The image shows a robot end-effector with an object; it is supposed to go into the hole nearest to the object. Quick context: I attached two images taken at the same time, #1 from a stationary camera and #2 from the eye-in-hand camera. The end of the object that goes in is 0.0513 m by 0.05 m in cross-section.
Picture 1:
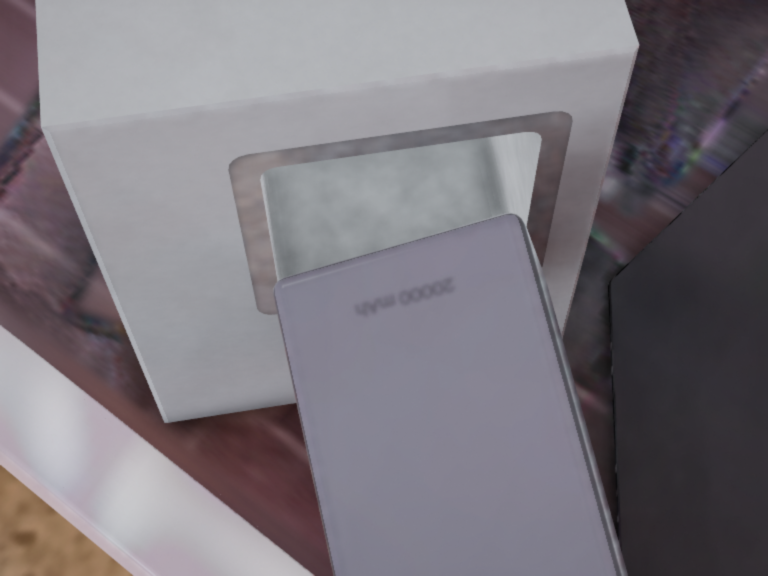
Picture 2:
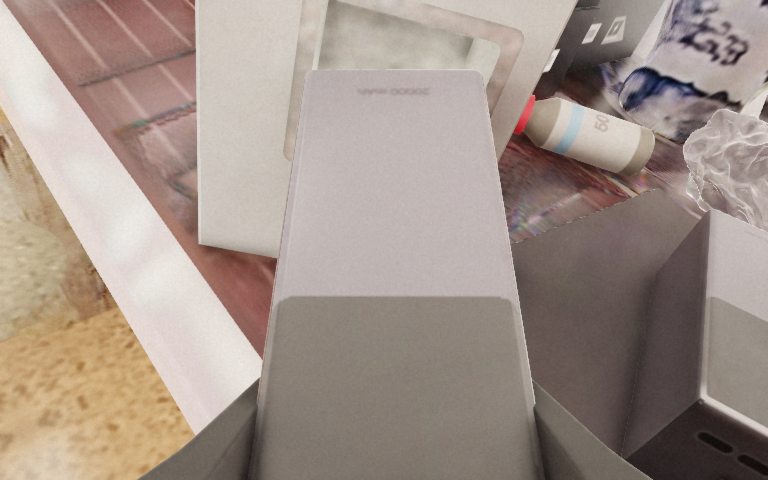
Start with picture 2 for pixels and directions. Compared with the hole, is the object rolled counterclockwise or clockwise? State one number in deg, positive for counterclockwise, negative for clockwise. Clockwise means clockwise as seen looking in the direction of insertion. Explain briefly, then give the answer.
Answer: Across its leading end, its midline runs from (315, 129) to (470, 129)
Matched to the hole, that would run from (315, 115) to (465, 143)
So it's rolled about 14° counterclockwise
Final answer: 14
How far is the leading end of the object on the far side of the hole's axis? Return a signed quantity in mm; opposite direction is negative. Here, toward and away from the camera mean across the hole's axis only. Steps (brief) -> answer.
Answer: Picture 2: leading end at (392, 129), hole at (392, 102)
Picture 1: leading end at (414, 272), hole at (401, 223)
Let g be the gap along the axis, d the offset away from picture 2's camera, and s the offset to the right in picture 2
s ≈ 0.1 mm
In picture 2 it looks 8.5 mm out along the axis: 0.47 g + 0.88 d = 8.5
In picture 1 it looks 10.8 mm out along the axis: 0.86 g + 0.51 d - 0.07 s = 10.8
Solving: g = 10.0 mm, d = 4.3 mm
Final answer: 4.3
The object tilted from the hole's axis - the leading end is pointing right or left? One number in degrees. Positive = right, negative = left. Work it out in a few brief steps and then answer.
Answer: Leading end at (392, 129)
50 mm back along its center line: (393, 261)
If it were straight, that would be at (391, 234)
The difference has a component of 2.3 px right
At about 3.83 px/mm, that's 2.3 / 3.83 = 0.6 mm
Its tail end leans asin(0.6 / 50) = 1° that way, so its leading end points left
Final answer: -1
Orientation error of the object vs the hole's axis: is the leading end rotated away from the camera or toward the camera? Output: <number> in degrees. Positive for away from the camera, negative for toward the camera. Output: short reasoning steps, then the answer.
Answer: If it were straight, the object would be seen about 31° from end-on
It's seen about 44° from end-on
Its tail end leans 44 - 31 = 13° away from the camera, so its leading end points toward the camera
Final answer: -13
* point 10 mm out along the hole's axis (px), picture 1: (409, 263)
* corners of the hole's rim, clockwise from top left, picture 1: (258, 169), (543, 129), (519, 266), (281, 302)
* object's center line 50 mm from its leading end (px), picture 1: (472, 504)
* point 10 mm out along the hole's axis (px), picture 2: (392, 118)
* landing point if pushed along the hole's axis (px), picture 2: (393, 113)
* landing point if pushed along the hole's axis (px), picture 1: (406, 231)
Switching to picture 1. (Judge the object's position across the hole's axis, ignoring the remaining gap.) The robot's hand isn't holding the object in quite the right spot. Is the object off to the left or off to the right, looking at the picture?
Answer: It's off to the right.
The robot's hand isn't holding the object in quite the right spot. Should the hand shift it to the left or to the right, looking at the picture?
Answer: It should shift it to the left.
